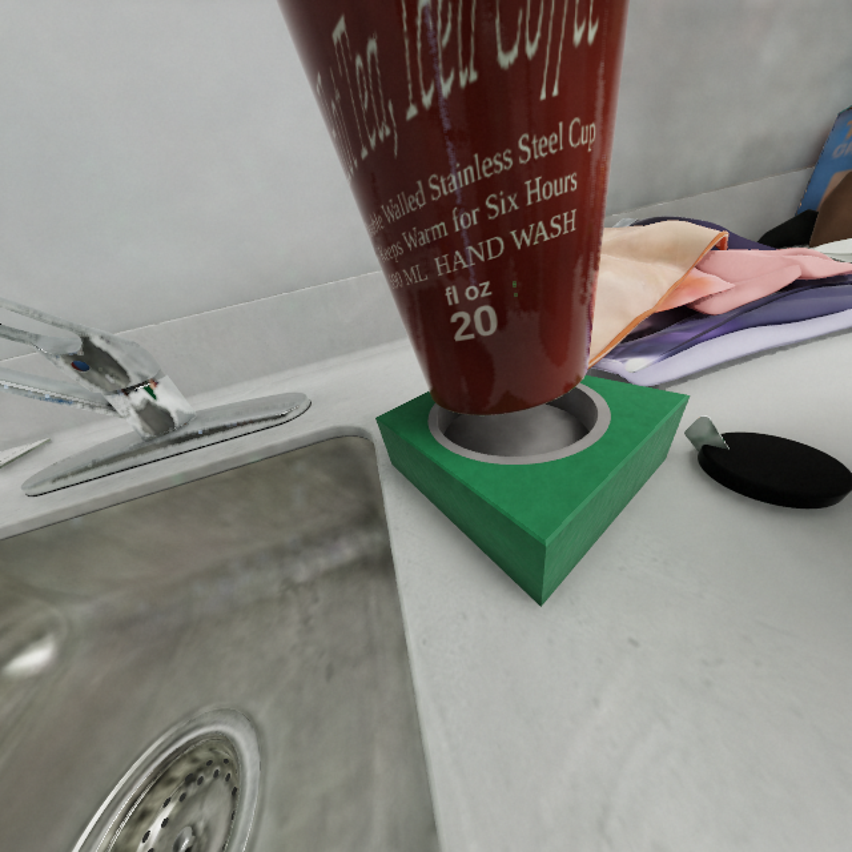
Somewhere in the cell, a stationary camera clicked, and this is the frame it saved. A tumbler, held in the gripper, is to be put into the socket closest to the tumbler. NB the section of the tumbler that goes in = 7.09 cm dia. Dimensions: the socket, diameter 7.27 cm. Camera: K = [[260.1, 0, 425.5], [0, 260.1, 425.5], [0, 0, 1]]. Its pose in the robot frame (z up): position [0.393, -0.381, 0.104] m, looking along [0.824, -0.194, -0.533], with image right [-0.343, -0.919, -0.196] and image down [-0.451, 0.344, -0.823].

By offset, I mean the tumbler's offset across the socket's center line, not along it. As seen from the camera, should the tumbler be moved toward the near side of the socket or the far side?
near
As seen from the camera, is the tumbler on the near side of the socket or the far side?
far
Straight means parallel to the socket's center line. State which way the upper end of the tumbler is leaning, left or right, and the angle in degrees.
Left, 5 degrees
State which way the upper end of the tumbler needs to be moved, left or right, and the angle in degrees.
Right, 5 degrees
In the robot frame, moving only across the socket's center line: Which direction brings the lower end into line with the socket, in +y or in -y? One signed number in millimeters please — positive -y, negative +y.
0.7
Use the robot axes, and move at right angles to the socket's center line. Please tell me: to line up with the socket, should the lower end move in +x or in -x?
-x
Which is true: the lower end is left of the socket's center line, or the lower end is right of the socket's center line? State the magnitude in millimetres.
Left, 3.1 mm
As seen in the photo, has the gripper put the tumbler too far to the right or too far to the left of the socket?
It has put it too far to the left.
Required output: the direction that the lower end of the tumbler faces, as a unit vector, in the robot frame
[-0.05, -0.08, -1.00]
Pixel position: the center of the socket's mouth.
[509, 407]
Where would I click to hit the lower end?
[501, 377]
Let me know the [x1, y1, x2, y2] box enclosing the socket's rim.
[436, 376, 597, 456]
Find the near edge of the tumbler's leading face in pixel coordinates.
[502, 416]
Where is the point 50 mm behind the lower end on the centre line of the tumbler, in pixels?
[483, 255]
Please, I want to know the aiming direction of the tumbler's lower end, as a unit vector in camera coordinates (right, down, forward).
[0.28, 0.81, 0.51]
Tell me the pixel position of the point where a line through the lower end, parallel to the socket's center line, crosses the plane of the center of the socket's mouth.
[503, 404]
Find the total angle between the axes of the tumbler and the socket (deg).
5°
